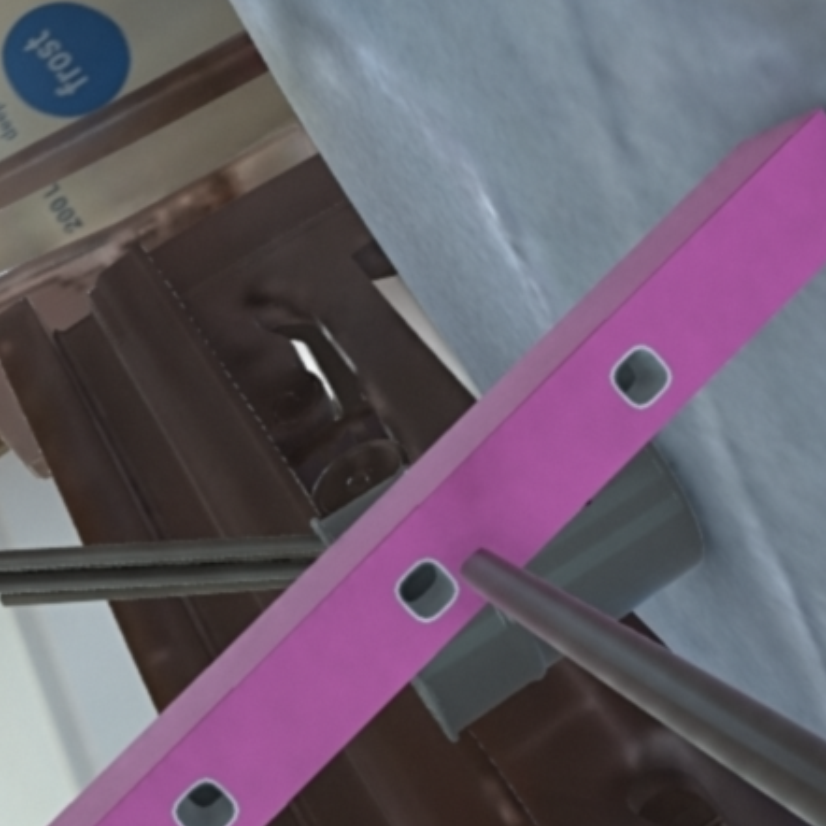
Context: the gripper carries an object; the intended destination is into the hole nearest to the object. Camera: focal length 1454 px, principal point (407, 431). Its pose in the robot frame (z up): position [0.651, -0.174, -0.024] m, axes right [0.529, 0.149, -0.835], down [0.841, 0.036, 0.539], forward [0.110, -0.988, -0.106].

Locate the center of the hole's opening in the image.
(427, 590)
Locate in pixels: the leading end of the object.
(480, 570)
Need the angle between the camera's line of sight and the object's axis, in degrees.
15
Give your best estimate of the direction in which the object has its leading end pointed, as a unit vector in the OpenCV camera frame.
[-0.17, -0.04, 0.98]
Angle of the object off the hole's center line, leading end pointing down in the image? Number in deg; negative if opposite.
0
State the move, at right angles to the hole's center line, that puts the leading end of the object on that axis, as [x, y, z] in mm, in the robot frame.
[0.2, 0.0, 7.4]
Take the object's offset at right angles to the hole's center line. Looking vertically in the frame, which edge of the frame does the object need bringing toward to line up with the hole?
The bottom edge
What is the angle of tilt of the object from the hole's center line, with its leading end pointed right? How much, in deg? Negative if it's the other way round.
-1
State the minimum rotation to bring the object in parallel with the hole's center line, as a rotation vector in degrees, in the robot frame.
[1, 0, 1]
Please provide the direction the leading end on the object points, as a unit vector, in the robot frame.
[-0.02, -1.00, 0.01]
